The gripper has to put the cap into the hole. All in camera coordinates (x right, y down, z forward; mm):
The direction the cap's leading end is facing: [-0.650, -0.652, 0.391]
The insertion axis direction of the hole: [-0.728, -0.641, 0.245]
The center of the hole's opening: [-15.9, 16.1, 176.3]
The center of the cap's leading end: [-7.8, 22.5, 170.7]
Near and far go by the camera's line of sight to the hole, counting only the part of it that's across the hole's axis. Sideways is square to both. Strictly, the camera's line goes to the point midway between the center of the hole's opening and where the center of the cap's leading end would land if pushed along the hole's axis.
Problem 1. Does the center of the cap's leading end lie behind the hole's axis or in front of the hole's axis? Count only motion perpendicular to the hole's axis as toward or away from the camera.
in front

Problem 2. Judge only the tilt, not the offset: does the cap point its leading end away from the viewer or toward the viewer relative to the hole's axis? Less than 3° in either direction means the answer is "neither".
away

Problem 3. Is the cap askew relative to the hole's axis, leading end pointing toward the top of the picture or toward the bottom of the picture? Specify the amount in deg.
5° up
